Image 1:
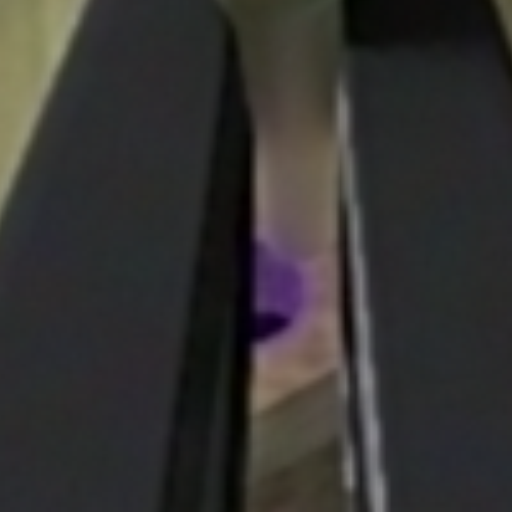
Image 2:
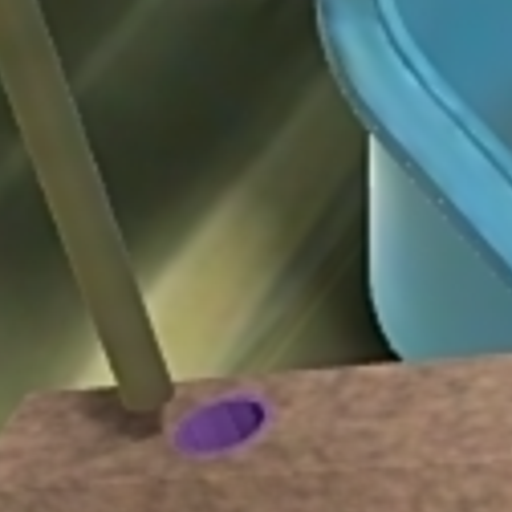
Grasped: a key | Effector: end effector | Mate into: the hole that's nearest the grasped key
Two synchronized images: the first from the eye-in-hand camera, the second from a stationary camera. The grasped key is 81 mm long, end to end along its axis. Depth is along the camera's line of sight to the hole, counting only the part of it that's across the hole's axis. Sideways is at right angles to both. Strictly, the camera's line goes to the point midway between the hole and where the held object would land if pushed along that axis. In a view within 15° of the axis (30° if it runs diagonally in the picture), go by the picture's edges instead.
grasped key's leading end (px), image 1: [302, 228]
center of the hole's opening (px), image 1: [248, 292]
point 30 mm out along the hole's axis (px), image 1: [225, 195]
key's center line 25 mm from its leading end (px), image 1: [300, 164]
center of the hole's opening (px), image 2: [223, 424]
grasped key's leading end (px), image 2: [150, 398]
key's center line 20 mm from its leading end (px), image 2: [67, 177]
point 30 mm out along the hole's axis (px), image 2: [88, 98]
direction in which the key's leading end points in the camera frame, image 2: [0.20, 0.79, 0.57]
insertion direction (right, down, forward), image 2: [0.24, 0.75, 0.61]
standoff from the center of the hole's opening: 4.1 mm
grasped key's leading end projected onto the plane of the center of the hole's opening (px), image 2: [167, 436]
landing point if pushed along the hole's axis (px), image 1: [303, 240]
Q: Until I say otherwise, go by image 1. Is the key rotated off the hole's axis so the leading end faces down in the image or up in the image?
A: up
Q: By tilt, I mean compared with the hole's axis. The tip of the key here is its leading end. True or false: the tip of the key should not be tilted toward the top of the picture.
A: True
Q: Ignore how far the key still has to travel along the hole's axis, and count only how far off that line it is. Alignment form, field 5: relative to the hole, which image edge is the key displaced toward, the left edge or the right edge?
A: Right edge
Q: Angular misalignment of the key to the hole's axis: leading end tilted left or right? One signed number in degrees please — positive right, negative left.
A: -0.7
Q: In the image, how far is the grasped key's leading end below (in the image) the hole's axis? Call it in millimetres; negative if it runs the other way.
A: -3.5
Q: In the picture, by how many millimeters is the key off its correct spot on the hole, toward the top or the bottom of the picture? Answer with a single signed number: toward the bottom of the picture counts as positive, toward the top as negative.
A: -3.5 mm
